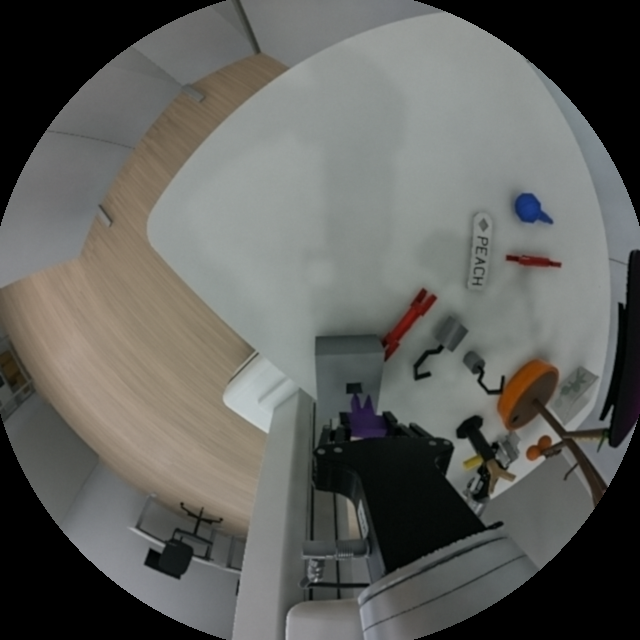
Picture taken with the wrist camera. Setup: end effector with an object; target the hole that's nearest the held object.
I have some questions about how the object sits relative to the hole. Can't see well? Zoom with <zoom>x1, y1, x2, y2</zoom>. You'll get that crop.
<zoom>300, 340, 400, 440</zoom>
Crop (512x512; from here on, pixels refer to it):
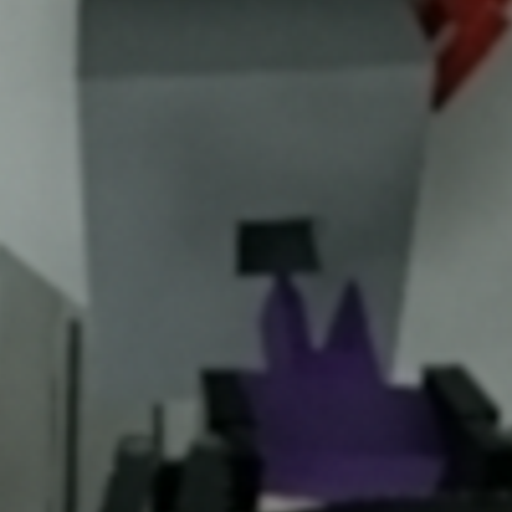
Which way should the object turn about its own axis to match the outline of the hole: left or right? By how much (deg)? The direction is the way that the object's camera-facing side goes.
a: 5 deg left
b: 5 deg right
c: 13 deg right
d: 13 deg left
d
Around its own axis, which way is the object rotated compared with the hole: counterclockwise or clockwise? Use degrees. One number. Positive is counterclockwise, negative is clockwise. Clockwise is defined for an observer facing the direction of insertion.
-13
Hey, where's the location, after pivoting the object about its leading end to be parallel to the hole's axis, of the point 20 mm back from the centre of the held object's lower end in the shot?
(323, 374)
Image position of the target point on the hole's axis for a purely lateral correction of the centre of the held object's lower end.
(286, 276)
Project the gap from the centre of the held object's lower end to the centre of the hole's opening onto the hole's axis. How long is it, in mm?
8.6 mm
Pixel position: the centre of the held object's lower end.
(307, 299)
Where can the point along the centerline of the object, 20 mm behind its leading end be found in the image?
(323, 374)
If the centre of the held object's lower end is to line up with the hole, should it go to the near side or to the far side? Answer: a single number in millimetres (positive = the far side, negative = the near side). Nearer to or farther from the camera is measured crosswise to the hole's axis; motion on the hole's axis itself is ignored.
-6.8
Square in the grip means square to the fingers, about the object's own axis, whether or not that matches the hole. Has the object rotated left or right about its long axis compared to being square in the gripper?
Right
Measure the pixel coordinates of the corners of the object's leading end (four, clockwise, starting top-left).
(276, 268), (358, 278), (337, 329), (257, 320)
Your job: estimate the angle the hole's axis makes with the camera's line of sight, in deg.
40
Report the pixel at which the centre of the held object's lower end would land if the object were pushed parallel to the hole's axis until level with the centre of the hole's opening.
(301, 270)
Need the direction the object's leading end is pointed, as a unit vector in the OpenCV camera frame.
[0.00, -0.38, 0.93]
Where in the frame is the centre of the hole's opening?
(280, 247)
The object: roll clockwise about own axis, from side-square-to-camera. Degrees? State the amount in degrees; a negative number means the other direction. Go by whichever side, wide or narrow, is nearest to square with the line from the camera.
26
